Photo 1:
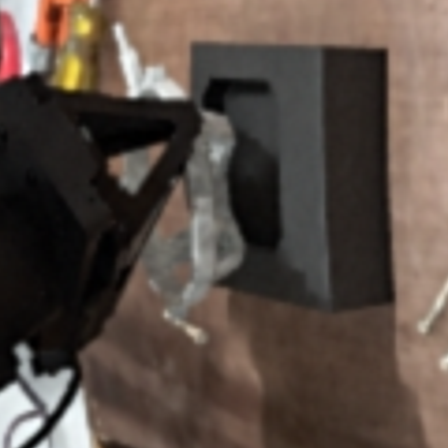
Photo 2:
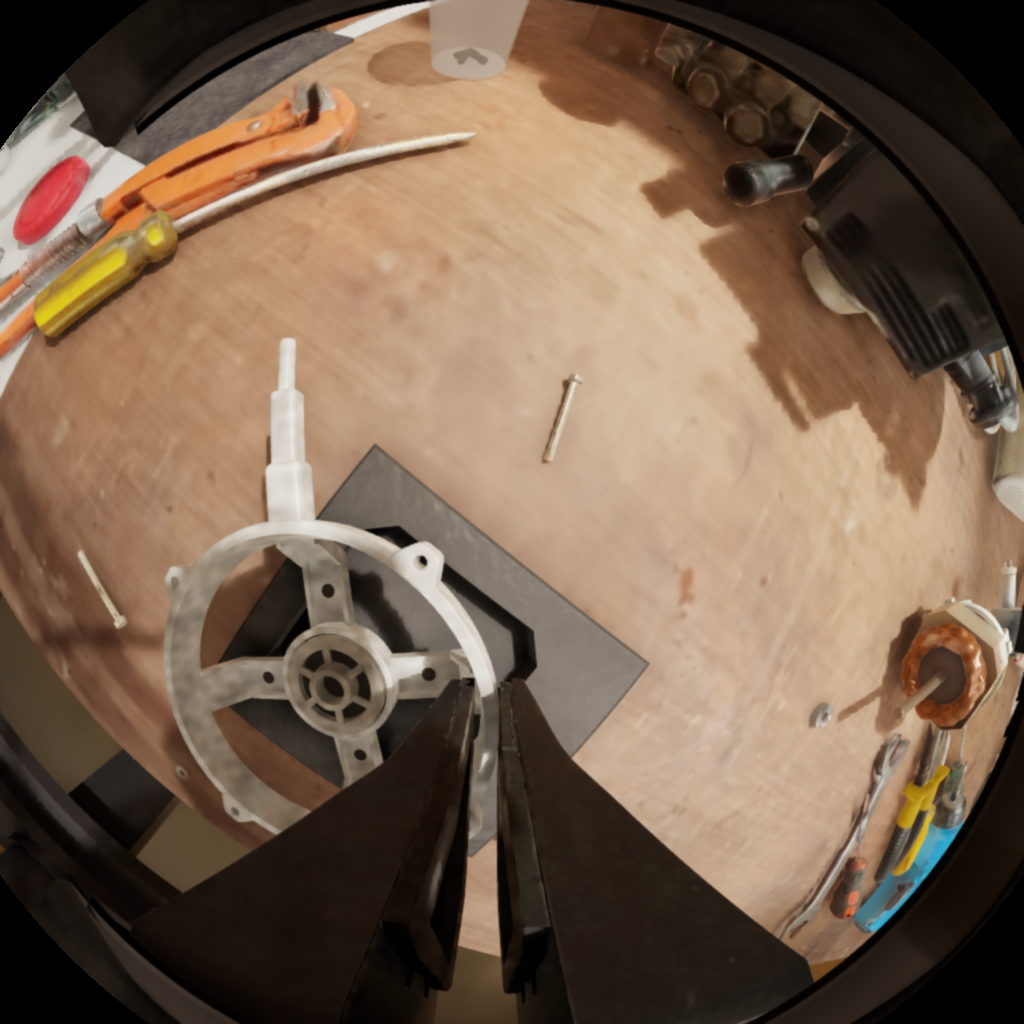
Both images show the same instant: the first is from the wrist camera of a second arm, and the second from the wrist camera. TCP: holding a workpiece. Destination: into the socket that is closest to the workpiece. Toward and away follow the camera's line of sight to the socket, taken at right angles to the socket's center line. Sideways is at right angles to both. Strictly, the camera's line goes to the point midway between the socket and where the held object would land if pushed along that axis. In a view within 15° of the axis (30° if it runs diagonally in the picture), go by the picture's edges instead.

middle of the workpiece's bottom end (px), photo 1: (214, 187)
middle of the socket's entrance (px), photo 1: (239, 164)
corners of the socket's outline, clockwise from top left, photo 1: (201, 76), (278, 81), (284, 258), (206, 242)
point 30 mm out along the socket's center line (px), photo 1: (184, 167)
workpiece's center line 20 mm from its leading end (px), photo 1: (175, 192)
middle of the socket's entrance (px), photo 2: (398, 666)
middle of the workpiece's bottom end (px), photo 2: (345, 675)
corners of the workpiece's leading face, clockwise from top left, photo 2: (324, 531), (488, 666), (374, 793), (231, 673)
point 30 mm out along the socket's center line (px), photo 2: (388, 709)
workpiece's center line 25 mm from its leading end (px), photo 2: (311, 708)
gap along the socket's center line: 7.6 mm
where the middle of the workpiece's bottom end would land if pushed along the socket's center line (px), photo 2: (350, 666)
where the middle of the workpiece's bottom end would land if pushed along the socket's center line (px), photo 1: (227, 186)
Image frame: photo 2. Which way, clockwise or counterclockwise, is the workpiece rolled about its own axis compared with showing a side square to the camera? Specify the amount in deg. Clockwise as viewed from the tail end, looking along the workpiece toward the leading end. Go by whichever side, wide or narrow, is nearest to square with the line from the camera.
counterclockwise, 7°
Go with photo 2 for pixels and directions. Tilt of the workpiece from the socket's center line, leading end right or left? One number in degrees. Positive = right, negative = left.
8
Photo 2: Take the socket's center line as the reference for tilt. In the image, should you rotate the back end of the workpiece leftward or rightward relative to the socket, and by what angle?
Rightward, 8°
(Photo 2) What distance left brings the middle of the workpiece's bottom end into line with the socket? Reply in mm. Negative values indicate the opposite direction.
-13.5
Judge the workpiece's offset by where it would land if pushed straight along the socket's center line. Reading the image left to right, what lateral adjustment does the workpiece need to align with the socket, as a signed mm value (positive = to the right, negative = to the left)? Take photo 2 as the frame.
+13.5 mm
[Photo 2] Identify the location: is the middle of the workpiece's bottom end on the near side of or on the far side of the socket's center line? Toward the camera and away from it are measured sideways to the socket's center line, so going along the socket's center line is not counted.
far side
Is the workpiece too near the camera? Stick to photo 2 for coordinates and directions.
No
